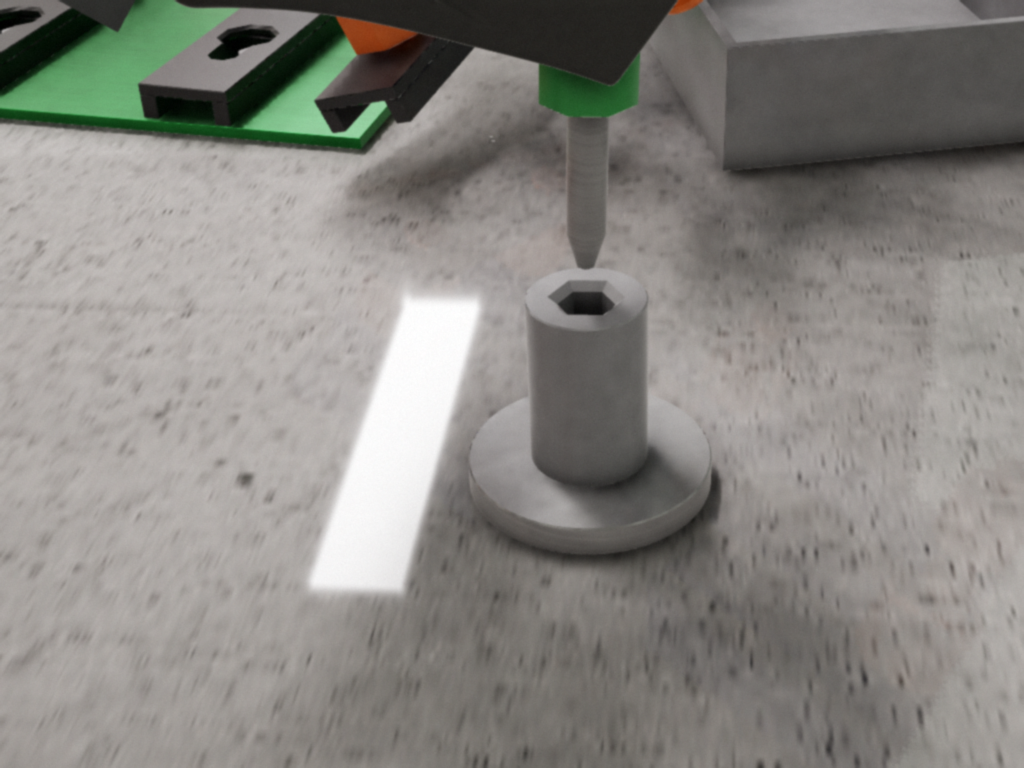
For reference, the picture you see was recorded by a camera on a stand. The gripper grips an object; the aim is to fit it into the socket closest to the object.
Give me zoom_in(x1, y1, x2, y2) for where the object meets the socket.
zoom_in(430, 110, 690, 370)
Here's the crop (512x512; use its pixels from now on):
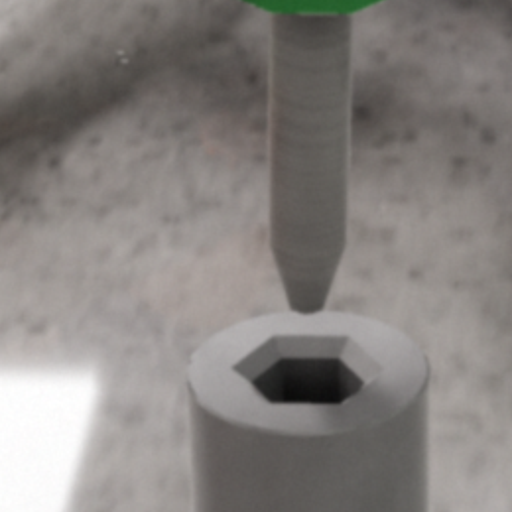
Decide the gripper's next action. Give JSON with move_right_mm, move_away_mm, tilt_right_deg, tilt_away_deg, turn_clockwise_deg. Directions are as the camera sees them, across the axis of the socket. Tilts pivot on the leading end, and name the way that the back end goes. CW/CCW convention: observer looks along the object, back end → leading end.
{"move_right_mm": -0.1, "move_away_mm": -0.7, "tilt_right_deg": -2, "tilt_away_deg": 1, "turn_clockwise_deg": 0}
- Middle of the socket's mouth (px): (307,369)
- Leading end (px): (306,307)
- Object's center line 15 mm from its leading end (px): (309,157)
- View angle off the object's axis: 59°
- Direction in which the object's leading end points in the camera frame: [0.01, 0.82, 0.58]
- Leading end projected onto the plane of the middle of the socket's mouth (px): (307,365)
